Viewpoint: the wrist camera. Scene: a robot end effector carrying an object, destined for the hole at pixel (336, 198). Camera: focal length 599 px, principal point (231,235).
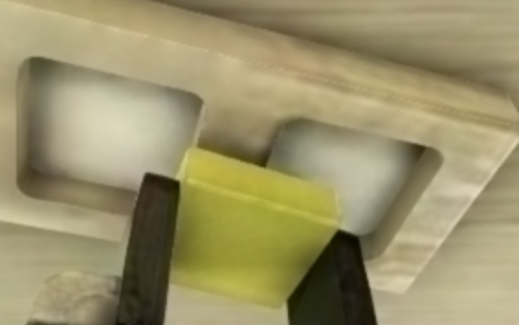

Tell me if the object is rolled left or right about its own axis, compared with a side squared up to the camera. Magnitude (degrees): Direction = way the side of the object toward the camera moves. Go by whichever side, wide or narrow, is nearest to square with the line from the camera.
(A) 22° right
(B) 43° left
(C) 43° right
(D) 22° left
A
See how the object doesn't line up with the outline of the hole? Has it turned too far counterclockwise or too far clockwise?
clockwise
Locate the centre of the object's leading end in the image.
(238,215)
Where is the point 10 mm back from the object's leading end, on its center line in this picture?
(238,250)
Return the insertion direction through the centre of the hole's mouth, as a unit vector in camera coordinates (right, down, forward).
[0.01, -0.72, 0.70]
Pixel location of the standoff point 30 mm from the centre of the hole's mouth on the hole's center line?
(355,307)
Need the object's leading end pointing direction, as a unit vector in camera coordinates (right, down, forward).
[0.01, -0.72, 0.70]
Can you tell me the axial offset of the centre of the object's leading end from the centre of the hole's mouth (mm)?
5.8 mm
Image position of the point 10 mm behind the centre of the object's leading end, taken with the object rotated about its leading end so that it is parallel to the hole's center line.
(238,250)
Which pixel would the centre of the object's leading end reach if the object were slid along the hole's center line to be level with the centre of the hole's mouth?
(238,197)
